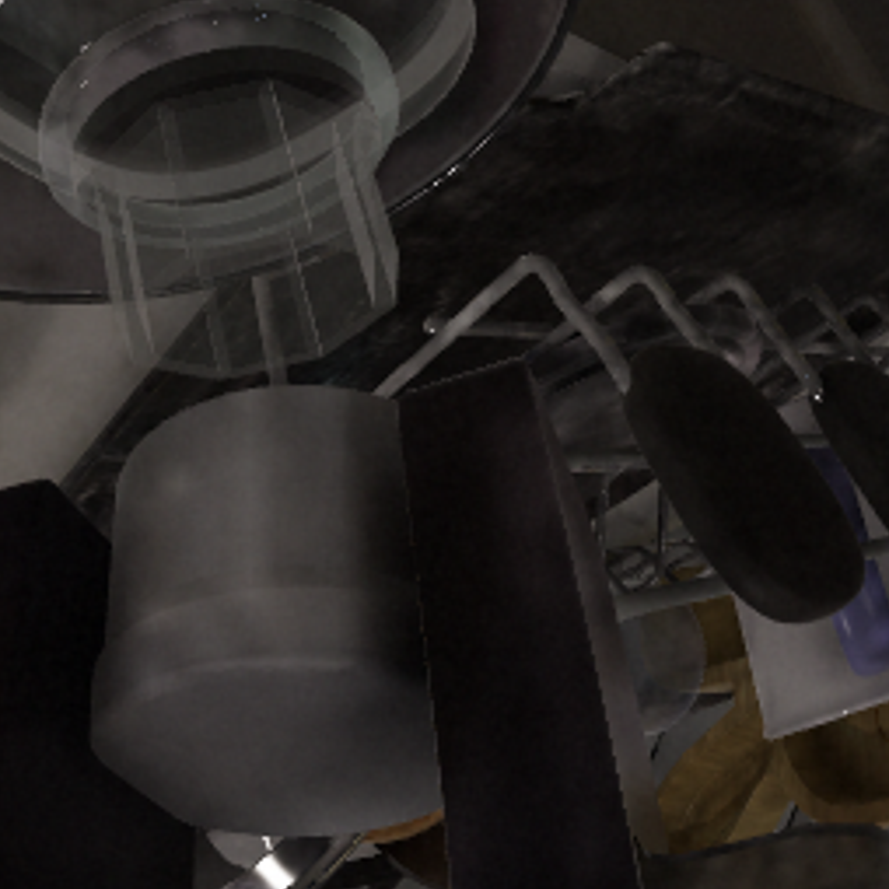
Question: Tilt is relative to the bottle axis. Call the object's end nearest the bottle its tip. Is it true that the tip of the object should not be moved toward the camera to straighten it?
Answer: No
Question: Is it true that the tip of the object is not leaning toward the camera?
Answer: Yes
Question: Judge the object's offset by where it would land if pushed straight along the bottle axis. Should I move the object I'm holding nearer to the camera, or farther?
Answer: I should move it nearer.
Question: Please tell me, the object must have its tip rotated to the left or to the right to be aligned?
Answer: To the left.
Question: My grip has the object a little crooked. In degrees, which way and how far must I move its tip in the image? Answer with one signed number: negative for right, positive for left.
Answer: 9°
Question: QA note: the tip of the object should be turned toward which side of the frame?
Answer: Left
